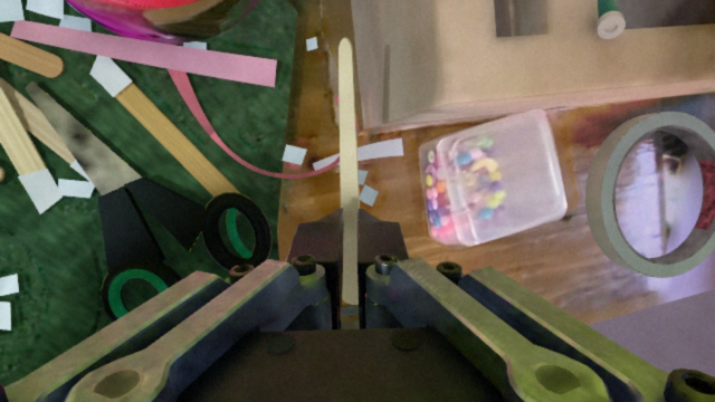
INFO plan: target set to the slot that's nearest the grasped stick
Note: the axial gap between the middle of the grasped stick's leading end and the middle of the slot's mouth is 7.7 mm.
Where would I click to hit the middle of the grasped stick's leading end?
(353, 303)
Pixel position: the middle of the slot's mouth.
(353, 310)
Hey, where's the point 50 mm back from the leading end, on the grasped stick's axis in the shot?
(350, 208)
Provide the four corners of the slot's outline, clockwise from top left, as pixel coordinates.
(340, 309), (364, 306), (366, 312), (341, 315)
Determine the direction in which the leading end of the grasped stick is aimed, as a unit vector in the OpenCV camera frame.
[0.02, 0.85, 0.52]
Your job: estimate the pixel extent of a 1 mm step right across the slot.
2.2
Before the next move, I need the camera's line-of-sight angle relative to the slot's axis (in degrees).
40°
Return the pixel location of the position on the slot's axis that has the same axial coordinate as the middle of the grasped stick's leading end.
(353, 299)
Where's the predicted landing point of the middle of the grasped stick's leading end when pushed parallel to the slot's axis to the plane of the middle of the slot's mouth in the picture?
(353, 315)
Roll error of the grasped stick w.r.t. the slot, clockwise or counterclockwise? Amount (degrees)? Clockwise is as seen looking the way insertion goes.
clockwise, 19°
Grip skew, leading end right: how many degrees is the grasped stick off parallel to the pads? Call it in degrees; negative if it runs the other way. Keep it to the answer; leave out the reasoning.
0
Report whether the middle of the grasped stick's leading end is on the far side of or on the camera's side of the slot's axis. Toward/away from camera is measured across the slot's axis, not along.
camera's side
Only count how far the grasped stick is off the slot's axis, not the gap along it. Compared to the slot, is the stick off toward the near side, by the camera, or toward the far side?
Toward the near side, 2.4 mm.
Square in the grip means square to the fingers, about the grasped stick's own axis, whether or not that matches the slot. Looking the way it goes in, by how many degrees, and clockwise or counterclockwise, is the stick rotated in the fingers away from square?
It's rotated 10° clockwise away from square.
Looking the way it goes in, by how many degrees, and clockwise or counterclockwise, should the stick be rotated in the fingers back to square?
It should be rotated 10° counterclockwise back to square.
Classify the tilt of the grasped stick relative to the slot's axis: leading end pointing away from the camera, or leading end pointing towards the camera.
towards
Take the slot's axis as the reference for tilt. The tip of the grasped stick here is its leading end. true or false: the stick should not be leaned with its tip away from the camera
false
